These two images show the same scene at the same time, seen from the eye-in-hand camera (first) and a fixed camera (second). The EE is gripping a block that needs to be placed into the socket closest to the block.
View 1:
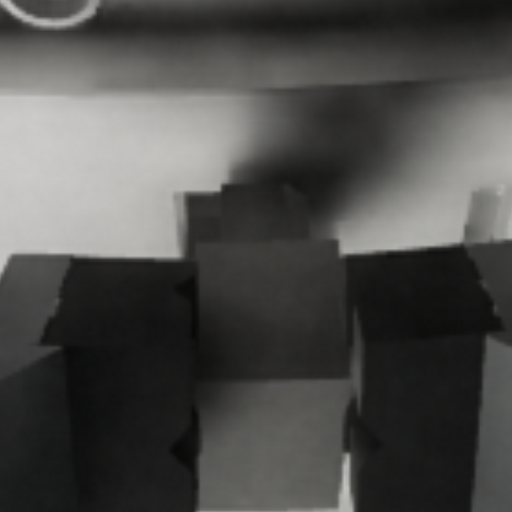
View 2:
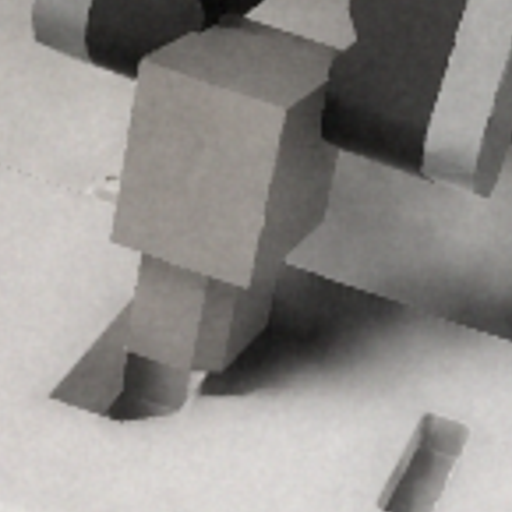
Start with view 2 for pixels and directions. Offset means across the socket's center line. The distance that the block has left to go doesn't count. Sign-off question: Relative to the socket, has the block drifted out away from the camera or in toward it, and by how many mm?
Out away from the camera, 3 mm
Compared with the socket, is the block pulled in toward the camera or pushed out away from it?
Pushed out
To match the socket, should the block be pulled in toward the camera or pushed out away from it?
Pulled in
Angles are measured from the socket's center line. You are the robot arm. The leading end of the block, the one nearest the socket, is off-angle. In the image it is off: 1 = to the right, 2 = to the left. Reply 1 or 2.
2
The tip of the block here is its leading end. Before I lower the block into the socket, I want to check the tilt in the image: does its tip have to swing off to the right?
Yes
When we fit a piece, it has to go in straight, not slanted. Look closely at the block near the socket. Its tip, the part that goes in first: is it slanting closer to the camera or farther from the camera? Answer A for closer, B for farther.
A
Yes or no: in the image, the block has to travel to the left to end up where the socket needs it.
Yes
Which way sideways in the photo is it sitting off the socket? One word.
right
